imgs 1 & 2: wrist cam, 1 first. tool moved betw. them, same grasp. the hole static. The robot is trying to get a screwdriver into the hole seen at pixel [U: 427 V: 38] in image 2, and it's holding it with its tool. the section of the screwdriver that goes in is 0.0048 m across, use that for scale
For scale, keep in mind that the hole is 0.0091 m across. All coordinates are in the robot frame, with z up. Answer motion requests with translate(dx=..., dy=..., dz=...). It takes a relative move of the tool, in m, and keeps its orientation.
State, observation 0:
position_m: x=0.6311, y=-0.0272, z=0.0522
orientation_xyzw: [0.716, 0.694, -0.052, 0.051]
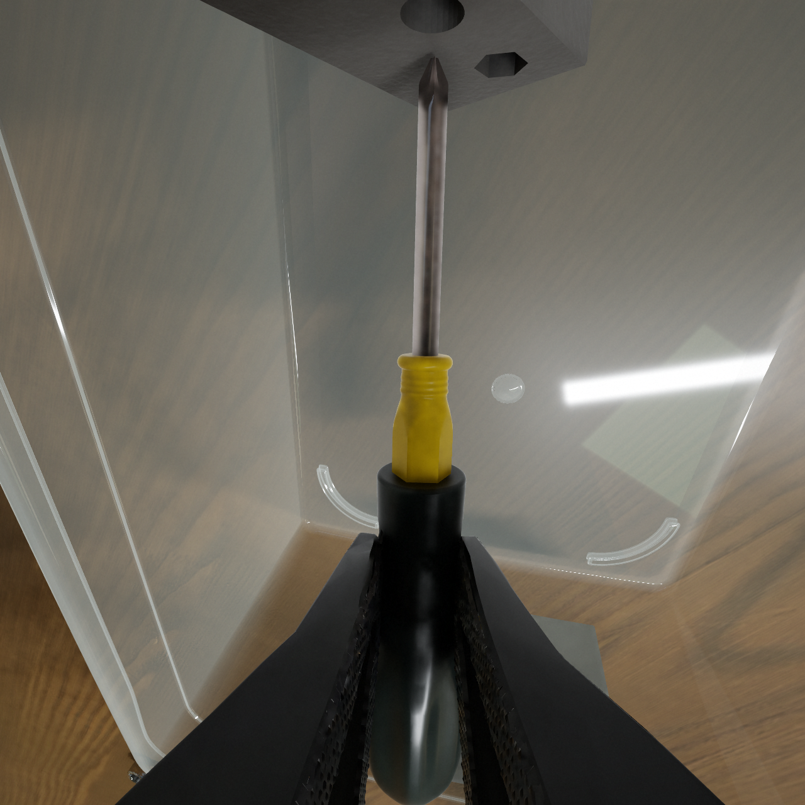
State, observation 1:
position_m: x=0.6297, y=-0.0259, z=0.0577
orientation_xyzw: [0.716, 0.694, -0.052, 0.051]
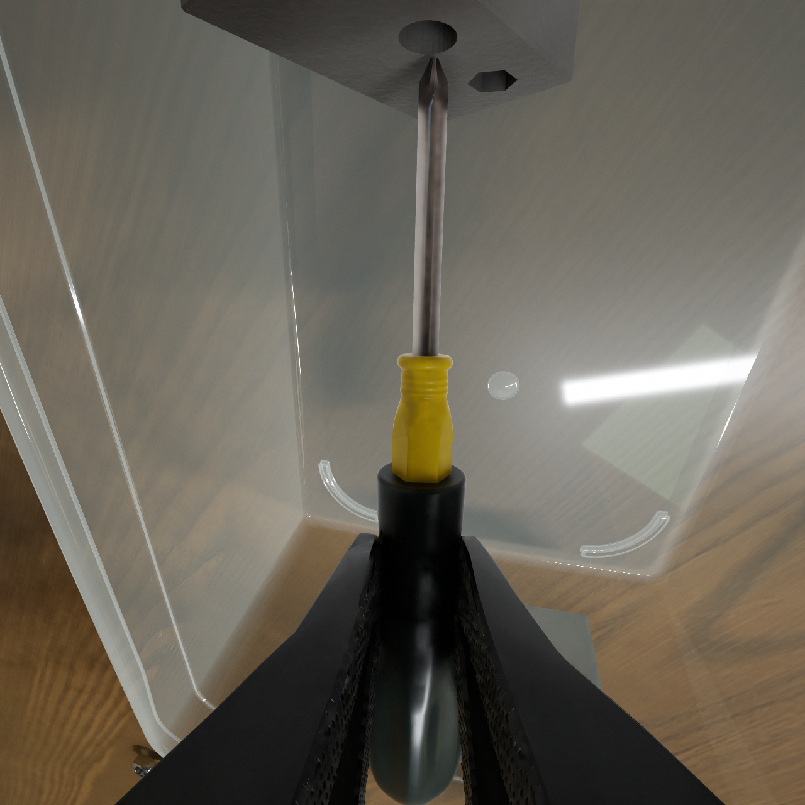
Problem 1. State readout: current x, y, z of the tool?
x=0.6297, y=-0.0259, z=0.0577
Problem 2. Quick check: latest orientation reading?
[0.716, 0.694, -0.052, 0.051]
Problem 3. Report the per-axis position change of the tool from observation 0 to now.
x=-0.0014, y=0.0013, z=0.0055
